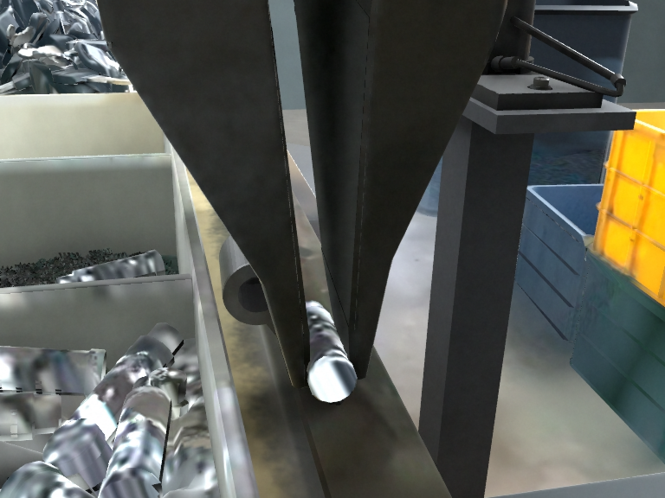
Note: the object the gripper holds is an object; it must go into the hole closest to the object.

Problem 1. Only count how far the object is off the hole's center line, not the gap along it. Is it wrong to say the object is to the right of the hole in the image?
No

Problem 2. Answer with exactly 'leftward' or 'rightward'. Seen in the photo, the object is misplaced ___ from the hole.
rightward

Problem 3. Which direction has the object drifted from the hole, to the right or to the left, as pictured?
It has drifted to the right.

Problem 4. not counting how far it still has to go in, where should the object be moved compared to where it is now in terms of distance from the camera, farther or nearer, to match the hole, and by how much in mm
nearer, 5 mm

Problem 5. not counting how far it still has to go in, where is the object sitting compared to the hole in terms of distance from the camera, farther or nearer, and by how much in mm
farther, 5 mm

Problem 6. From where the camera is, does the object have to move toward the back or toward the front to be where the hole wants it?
front
